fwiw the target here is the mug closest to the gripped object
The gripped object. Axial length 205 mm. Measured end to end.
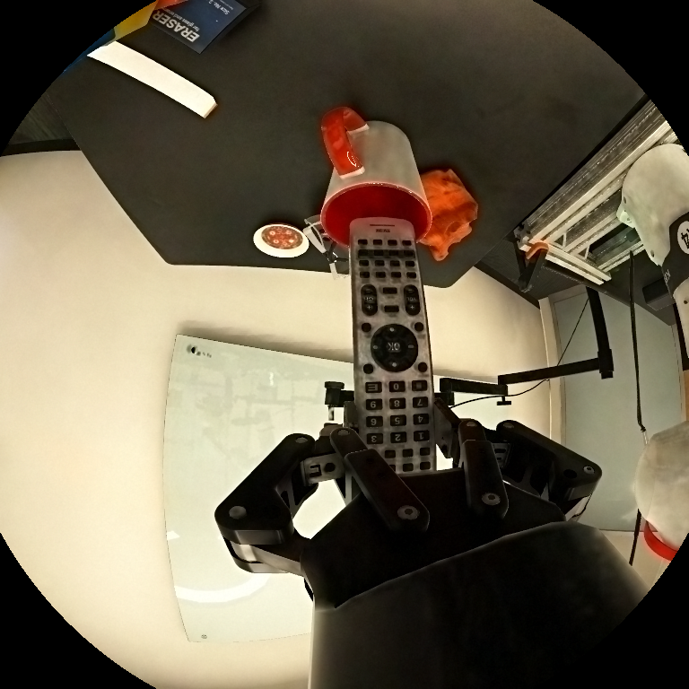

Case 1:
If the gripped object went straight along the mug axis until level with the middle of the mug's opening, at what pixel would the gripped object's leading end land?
(379, 216)
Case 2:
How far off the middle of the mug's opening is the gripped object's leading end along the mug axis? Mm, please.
5.6 mm
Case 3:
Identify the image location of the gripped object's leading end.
(379, 221)
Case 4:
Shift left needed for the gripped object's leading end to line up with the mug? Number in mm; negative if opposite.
2.7
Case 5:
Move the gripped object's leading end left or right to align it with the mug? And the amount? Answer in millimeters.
Left, 2.7 mm
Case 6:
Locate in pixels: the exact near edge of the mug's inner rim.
(375, 186)
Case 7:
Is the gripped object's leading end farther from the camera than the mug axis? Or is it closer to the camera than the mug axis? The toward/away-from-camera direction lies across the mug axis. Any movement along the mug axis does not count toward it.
Closer
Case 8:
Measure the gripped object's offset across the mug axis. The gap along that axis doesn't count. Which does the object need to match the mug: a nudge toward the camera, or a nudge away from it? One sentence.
It needs a nudge away from the camera.
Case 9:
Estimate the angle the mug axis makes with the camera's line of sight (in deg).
50 degrees
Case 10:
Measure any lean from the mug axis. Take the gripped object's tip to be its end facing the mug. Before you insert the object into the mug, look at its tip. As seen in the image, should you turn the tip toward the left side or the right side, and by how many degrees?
The right side, 4 degrees
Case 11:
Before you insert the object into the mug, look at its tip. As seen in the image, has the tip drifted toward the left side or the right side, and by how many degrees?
The left side, 4 degrees
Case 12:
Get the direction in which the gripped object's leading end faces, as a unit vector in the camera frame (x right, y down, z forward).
[-0.02, -0.97, 0.25]
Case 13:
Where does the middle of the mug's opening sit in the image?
(376, 223)
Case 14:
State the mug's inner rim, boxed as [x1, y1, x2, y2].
[324, 186, 427, 251]
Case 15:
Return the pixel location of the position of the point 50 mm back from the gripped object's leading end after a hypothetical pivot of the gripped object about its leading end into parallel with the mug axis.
(379, 277)
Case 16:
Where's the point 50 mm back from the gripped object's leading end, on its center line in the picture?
(385, 277)
